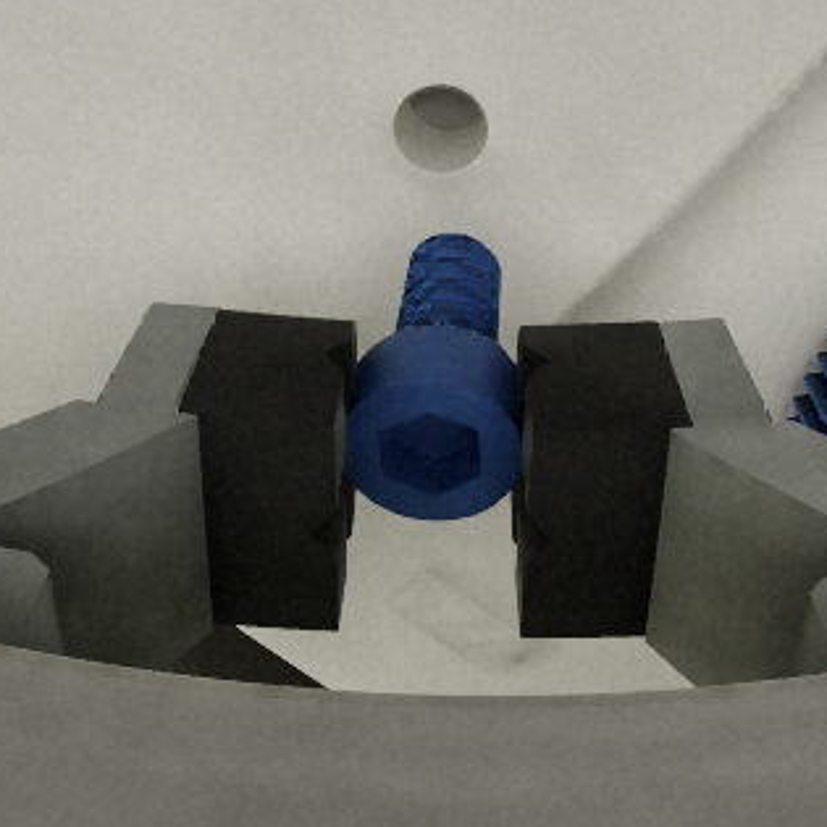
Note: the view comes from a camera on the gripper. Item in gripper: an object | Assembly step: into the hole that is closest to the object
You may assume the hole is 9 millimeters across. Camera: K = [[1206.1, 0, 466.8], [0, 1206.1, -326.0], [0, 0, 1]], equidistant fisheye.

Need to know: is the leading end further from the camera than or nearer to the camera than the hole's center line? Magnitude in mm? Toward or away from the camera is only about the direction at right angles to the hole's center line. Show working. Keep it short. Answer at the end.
Leading end at (454, 271), hole at (440, 129)
Gap along the axis ≈ 14.1 mm
Pushed straight in, it lands at (462, 213)
Its miss has a component of 79.1 px further from the camera
Scale that way ≈ 9.35 px/mm
Offset = 79.1 / 9.35 = 8.5 mm
Answer: 8.5 mm further
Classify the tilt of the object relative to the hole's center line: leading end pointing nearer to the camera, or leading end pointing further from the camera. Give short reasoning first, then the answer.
Leading end at (454, 271)
20 mm back along its center line: (439, 392)
If it were straight, that would be at (439, 380)
The difference has a component of 12.9 px further from the camera
At about 11.31 px/mm, that's 12.9 / 11.31 = 1.1 mm
Its tail end leans asin(1.1 / 20) = 3° that way, so its leading end points nearer to the camera
Answer: nearer
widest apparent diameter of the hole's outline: 93 px
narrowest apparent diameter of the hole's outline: 86 px
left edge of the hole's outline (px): (394, 121)
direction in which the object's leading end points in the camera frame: [0.05, 0.01, 1.00]
